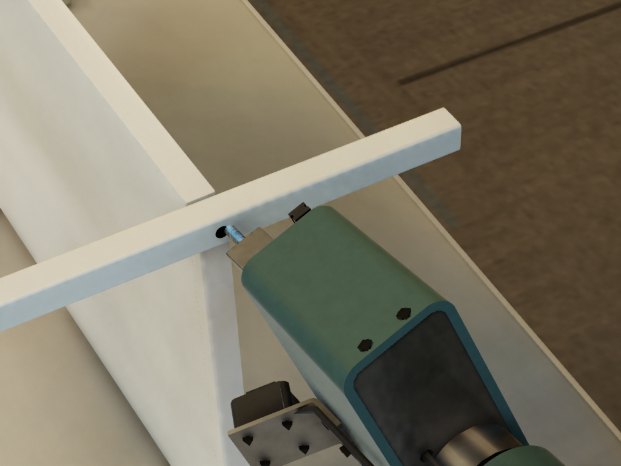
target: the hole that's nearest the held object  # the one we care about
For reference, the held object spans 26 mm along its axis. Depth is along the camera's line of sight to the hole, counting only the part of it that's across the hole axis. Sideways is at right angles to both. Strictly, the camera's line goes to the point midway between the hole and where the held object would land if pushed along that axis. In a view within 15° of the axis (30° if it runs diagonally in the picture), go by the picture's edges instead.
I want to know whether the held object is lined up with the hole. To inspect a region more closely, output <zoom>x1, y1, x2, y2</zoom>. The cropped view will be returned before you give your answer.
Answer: <zoom>170, 170, 270, 270</zoom>
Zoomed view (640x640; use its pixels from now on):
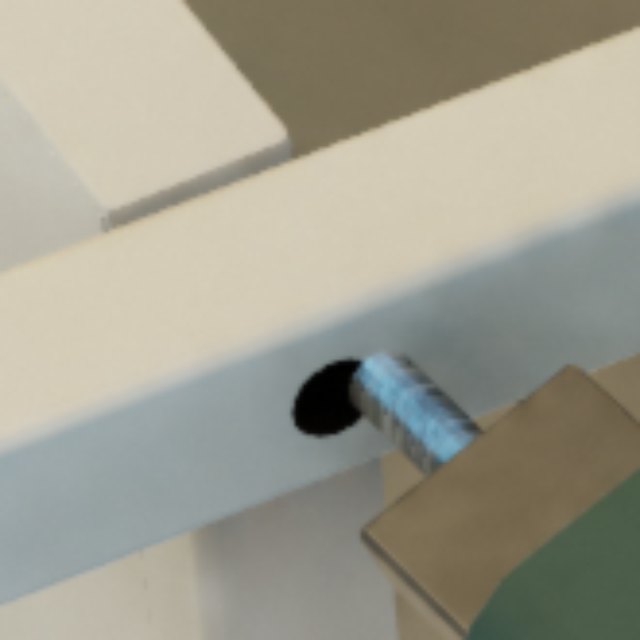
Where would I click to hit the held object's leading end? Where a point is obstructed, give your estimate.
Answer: (377, 378)
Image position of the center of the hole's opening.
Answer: (335, 397)
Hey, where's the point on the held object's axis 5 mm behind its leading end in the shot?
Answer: (413, 413)
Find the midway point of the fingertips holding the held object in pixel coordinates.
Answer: (547, 573)
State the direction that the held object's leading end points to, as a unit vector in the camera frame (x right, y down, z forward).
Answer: [-0.51, -0.47, 0.72]
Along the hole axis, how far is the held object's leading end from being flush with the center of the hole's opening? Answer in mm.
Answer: 0.6 mm
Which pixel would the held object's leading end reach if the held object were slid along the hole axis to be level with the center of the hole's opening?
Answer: (373, 373)
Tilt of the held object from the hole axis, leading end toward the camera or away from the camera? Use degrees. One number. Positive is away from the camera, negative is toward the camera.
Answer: 7.1
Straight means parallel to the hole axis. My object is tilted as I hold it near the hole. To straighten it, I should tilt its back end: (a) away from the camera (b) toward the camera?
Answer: a
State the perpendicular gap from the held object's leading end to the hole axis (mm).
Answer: 3.0
